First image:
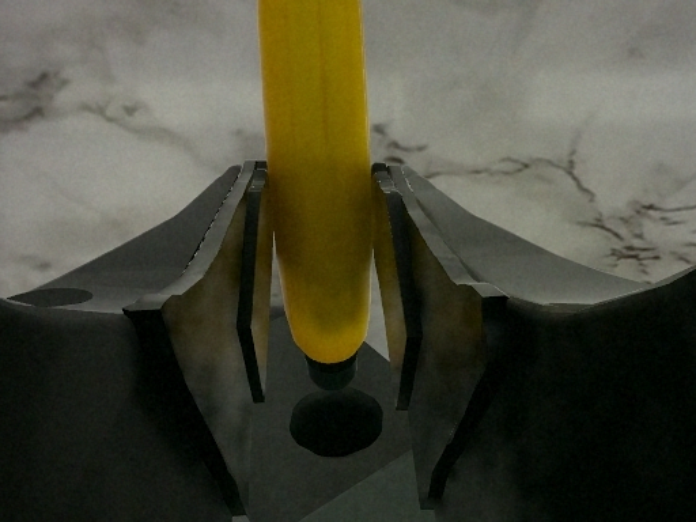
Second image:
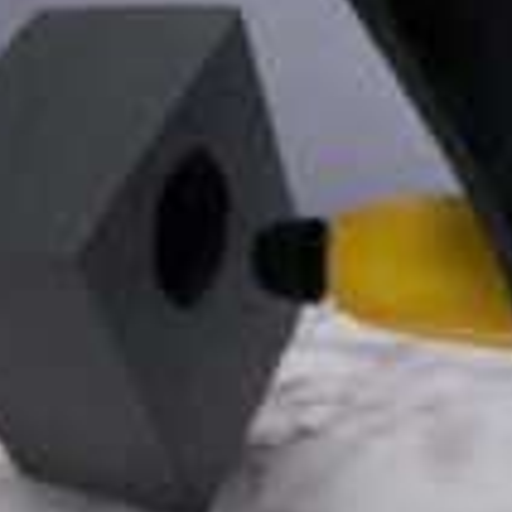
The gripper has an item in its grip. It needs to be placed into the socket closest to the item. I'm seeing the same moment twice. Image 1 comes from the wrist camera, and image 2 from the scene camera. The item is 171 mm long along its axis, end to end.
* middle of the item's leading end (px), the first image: x=332, y=379
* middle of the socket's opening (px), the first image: x=336, y=419
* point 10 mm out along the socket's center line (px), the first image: x=334, y=390
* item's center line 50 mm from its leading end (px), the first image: x=322, y=207
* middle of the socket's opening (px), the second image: x=194, y=230
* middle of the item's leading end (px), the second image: x=260, y=259
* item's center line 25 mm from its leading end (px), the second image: x=430, y=266
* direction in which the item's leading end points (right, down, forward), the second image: [-0.86, -0.08, 0.51]
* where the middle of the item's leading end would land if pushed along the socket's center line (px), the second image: x=194, y=251
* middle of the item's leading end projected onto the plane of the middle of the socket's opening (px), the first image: x=335, y=410

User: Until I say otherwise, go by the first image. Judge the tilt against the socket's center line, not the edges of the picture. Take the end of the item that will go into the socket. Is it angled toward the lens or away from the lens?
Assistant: Away from the lens

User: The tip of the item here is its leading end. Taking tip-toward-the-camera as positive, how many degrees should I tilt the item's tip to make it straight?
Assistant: 5 degrees

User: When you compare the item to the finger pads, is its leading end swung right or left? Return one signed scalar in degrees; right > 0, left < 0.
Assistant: 1

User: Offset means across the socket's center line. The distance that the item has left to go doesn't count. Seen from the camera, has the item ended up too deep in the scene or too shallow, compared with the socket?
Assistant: Too deep

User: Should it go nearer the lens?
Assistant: Yes

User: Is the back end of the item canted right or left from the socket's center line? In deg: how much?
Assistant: right, 1°

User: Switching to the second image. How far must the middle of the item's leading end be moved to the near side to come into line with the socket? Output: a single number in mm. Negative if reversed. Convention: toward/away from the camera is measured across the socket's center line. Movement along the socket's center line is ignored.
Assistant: 1.0

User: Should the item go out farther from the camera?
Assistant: No
